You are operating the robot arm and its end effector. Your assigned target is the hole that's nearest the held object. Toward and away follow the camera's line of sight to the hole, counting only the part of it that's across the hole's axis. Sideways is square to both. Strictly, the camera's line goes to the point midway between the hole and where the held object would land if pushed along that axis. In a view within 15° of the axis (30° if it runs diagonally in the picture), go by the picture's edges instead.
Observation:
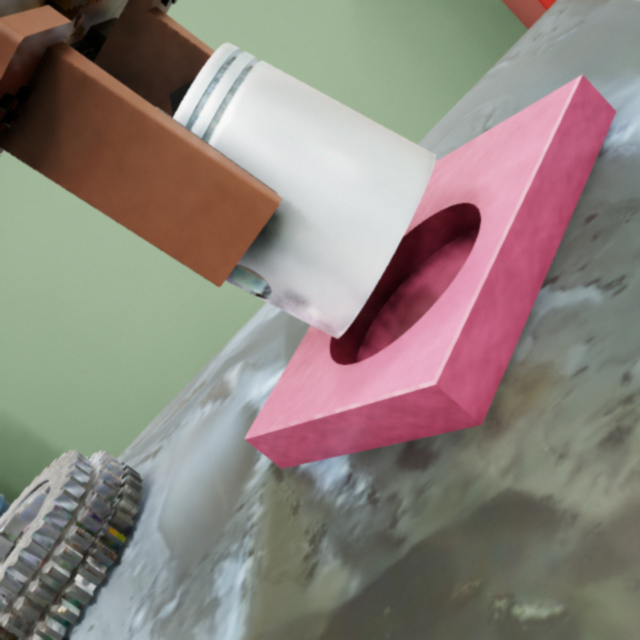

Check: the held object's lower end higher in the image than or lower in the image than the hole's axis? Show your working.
Leading end at (384, 247), hole at (401, 282)
Gap along the axis ≈ 9.8 mm
Pushed straight in, it lands at (409, 270)
Its miss has a component of 13.9 px toward the top of the picture
Scale that way ≈ 3.66 px/mm
Offset = 13.9 / 3.66 = 3.8 mm
Final answer: higher
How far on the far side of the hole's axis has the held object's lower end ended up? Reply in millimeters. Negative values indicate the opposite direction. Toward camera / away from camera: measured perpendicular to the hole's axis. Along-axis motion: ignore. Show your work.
Leading end at (384, 247), hole at (401, 282)
Gap along the axis ≈ 9.8 mm
Pushed straight in, it lands at (409, 270)
Its miss has a component of 2.6 px further from the camera
Scale that way ≈ 1.21 px/mm
Offset = 2.6 / 1.21 = 2.1 mm
Final answer: +2.1
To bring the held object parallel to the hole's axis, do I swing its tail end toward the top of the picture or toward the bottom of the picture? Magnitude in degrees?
14° up
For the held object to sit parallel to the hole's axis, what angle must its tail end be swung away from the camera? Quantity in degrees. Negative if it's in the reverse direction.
-11
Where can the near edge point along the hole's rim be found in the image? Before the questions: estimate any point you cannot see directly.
(429, 308)
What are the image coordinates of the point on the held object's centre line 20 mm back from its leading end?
(319, 212)
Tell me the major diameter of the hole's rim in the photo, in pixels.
210
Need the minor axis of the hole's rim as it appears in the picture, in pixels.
70
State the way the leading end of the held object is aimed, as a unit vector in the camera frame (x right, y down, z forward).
[0.88, 0.46, 0.08]
